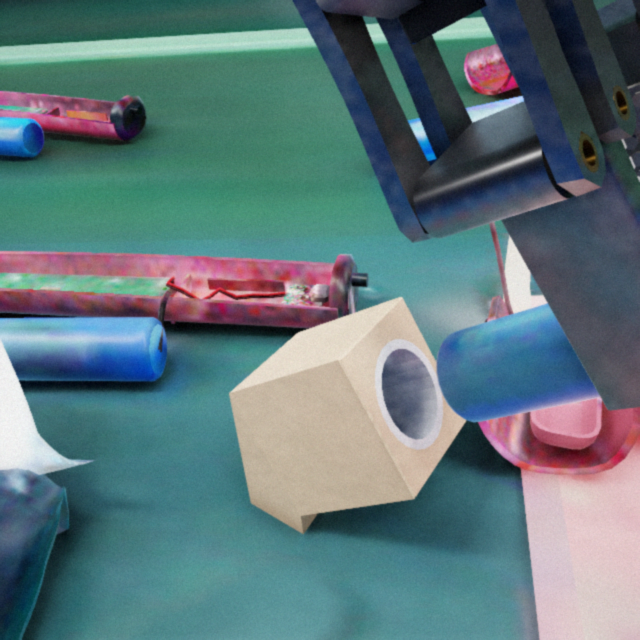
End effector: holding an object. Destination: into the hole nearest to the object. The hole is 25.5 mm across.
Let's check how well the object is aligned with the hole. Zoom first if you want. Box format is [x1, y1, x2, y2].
[350, 260, 640, 550]
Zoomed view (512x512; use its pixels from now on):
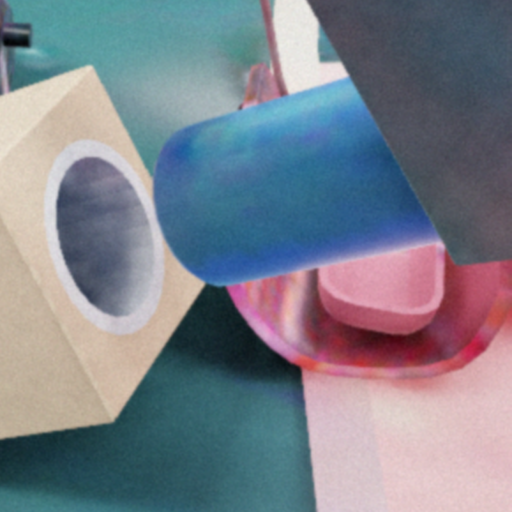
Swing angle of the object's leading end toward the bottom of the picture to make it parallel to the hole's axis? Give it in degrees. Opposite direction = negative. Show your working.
Leading end at (197, 208)
20 mm back along its center line: (309, 179)
If it were straight, that would be at (315, 178)
The difference has a component of 0.0 px toward the top of the picture
At about 7.08 px/mm, that's 0.0 / 7.08 = 0.0 mm
Its rear end leans asin(0.0 / 20) = 0° that way
So: 0
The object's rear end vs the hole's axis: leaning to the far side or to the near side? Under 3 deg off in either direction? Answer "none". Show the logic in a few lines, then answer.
If it were straight, the object would be seen about 59° from end-on
It's seen about 54° from end-on
Its rear end leans 59 - 54 = 5° to the near side, so its leading end points to the far side
So: Near side
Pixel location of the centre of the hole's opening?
(106, 235)
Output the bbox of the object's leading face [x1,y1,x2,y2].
[146, 132, 245, 286]
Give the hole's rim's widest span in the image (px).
165
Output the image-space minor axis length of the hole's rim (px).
93
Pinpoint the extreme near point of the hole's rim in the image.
(59, 247)
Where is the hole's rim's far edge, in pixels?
(149, 224)
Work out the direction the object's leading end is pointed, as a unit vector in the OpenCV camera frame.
[-0.67, 0.25, 0.69]
